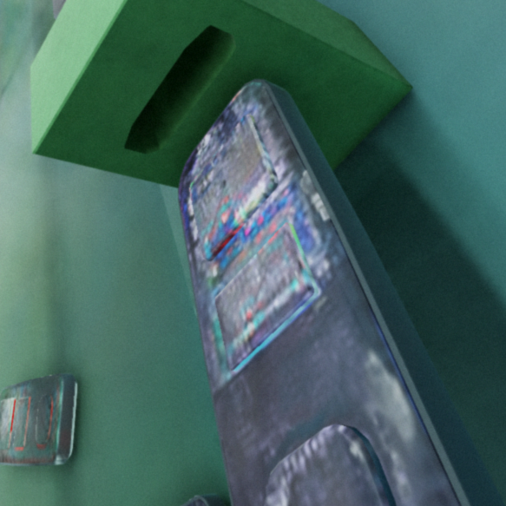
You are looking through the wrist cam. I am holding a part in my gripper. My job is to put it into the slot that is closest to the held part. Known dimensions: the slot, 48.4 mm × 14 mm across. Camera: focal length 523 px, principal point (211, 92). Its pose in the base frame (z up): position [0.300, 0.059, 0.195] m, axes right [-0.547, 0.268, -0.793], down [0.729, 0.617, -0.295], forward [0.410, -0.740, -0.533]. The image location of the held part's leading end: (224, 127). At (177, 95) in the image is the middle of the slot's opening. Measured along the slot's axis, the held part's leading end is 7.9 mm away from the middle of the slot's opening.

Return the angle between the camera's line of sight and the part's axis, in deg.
41°

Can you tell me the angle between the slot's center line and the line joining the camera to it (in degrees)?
41°

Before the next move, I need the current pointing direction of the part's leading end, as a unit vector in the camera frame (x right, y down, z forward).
[-0.18, -0.58, 0.79]

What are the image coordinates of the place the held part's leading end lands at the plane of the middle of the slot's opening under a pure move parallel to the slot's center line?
(217, 110)

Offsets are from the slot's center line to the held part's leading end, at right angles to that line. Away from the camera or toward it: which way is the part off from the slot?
away

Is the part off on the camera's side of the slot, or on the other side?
the other side

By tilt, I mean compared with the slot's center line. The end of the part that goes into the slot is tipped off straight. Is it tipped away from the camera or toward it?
away

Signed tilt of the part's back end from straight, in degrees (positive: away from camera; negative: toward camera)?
-5°

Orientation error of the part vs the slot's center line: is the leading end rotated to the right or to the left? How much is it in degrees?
right, 4°

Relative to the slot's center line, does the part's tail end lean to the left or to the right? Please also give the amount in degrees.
left, 4°

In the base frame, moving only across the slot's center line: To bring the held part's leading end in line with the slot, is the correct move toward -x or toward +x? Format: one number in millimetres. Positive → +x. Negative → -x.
-0.4

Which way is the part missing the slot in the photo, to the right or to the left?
It's missing it to the right.

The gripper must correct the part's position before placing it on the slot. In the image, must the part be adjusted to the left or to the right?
To the left

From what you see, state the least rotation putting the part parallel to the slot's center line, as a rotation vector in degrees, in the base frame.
[-6, 0, 0]

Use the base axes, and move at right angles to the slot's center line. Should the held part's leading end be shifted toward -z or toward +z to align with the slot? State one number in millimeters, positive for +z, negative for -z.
15.0

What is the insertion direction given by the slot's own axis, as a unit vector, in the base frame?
[0.00, -1.00, 0.00]

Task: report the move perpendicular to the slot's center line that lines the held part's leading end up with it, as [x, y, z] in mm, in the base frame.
[-0.4, 0.0, 15.0]
